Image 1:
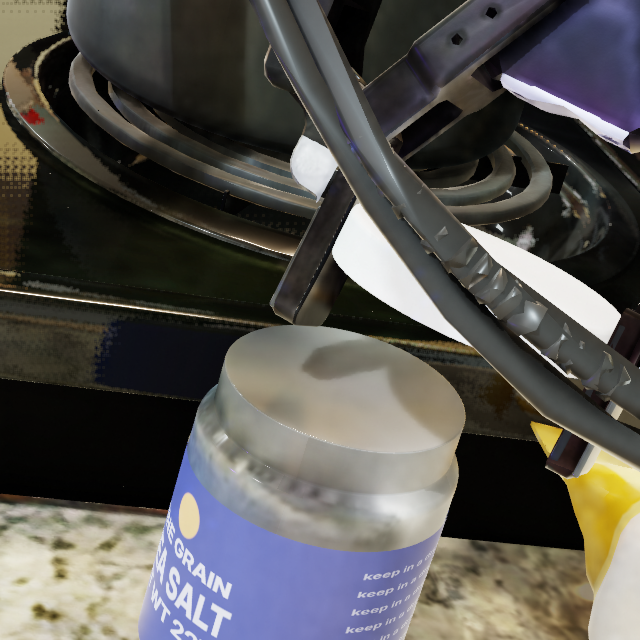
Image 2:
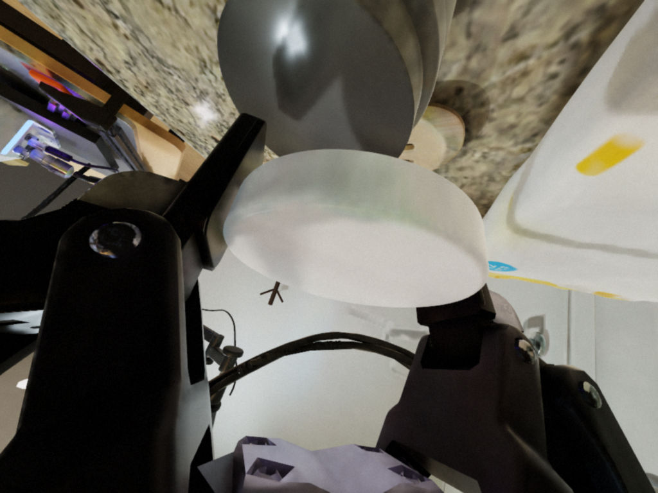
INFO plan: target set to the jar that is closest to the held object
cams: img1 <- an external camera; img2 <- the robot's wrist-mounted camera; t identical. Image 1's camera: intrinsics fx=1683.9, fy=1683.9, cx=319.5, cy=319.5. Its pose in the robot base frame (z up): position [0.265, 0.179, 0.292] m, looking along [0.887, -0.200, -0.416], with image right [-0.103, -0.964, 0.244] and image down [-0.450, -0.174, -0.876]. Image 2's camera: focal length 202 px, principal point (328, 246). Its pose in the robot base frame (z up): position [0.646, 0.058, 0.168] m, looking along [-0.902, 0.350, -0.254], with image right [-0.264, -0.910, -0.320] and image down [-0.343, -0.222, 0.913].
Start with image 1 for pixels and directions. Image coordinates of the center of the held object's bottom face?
(468, 308)

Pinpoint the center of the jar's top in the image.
(346, 383)

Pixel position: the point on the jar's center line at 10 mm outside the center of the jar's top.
(356, 346)

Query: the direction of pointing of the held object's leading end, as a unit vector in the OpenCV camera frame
[-0.38, 0.89, 0.26]

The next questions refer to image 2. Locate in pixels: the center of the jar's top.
(313, 122)

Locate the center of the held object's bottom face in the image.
(348, 243)

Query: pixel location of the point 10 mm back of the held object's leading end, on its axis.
(342, 274)

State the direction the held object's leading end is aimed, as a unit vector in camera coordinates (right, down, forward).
[0.20, -0.88, 0.43]

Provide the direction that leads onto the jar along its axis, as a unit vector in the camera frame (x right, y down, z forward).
[0.32, -0.91, 0.25]

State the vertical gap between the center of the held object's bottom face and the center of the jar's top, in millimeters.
30.9 mm

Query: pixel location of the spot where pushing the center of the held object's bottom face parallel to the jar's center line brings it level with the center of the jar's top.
(374, 161)

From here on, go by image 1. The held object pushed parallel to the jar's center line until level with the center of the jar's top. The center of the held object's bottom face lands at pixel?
(430, 428)

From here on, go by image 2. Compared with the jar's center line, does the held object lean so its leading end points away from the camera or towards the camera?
away

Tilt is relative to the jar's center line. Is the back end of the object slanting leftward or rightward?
It slants rightward.

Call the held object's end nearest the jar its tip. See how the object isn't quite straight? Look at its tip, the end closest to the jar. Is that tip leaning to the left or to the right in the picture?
Left

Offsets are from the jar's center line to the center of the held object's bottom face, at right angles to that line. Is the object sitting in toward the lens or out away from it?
out

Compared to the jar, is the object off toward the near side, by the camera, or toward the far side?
Toward the far side, 4.7 mm.

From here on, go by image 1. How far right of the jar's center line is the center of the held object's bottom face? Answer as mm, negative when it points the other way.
21.5

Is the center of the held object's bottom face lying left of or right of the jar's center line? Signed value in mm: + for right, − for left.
21.5
